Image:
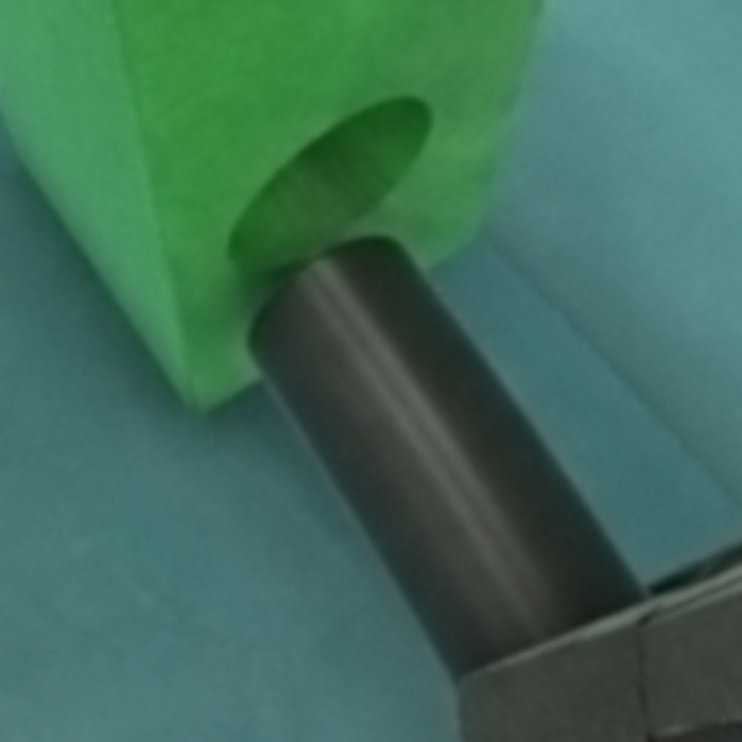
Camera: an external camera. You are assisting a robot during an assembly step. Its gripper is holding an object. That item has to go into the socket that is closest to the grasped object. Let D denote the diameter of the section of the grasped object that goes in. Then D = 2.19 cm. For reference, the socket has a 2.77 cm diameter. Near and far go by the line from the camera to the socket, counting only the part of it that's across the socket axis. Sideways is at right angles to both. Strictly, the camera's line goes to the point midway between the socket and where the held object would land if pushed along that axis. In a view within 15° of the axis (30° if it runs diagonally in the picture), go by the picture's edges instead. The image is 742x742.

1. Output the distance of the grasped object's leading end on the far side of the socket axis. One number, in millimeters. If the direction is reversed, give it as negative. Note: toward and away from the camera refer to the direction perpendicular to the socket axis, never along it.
10.3
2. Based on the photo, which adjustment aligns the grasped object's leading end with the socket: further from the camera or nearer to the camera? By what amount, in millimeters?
Nearer, 10.3 mm
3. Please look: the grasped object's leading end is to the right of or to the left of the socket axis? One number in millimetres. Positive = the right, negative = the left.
-8.2
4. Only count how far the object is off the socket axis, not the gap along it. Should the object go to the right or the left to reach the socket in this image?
The right
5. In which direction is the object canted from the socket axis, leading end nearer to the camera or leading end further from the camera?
Further
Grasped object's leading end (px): [324, 298]
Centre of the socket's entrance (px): [332, 188]
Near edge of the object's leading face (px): [296, 265]
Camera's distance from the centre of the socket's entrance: 13.9 cm
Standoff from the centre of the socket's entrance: 6.1 mm
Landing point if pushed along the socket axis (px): [294, 257]
